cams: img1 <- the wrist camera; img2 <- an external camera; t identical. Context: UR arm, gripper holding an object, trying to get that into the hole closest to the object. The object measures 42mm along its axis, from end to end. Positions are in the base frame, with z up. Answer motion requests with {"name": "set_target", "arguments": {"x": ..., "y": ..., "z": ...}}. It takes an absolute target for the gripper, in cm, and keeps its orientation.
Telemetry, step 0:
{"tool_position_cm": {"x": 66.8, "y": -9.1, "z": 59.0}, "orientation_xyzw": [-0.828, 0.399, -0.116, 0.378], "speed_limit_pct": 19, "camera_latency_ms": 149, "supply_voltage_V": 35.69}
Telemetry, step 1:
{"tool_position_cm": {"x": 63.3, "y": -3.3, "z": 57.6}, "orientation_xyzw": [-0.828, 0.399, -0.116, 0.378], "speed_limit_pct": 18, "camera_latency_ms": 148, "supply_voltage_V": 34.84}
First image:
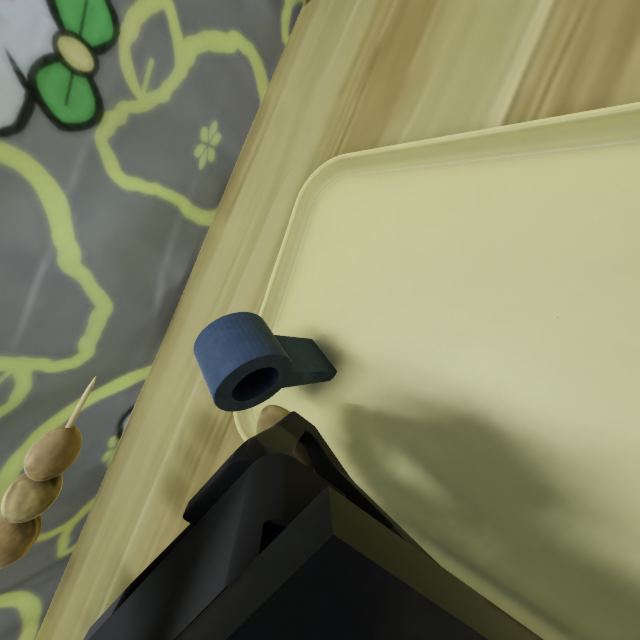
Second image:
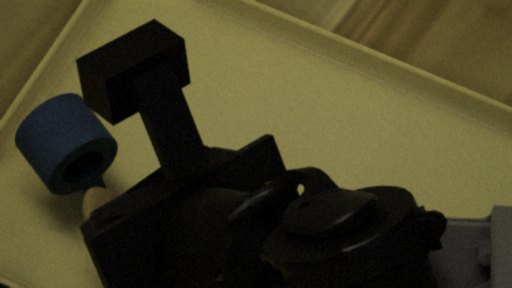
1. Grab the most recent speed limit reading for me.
18%
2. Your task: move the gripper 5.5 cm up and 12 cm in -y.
{"name": "set_target", "arguments": {"x": 63.3, "y": -15.3, "z": 63.1}}
